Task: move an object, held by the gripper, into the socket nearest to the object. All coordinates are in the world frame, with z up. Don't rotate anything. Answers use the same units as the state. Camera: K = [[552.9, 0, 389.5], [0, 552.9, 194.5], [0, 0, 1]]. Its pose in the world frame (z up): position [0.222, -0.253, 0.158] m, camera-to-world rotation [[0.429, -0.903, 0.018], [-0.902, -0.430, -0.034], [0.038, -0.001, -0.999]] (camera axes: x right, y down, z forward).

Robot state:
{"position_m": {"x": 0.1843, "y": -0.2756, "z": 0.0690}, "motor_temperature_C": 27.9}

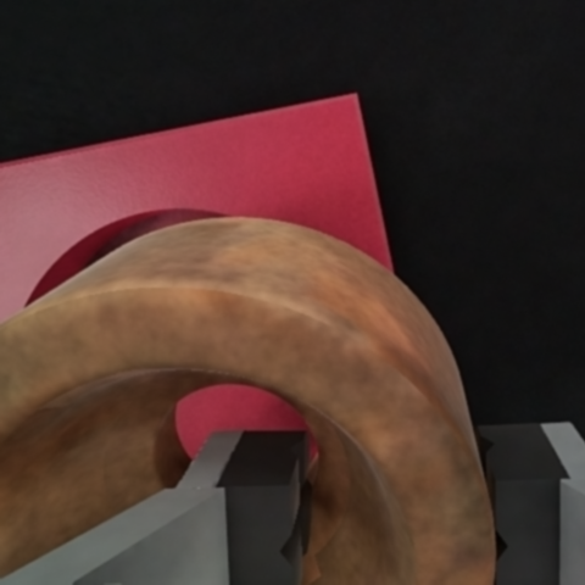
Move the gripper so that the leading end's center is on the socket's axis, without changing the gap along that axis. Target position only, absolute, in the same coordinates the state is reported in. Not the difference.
{"x": 0.1733, "y": -0.2553, "z": 0.0690}
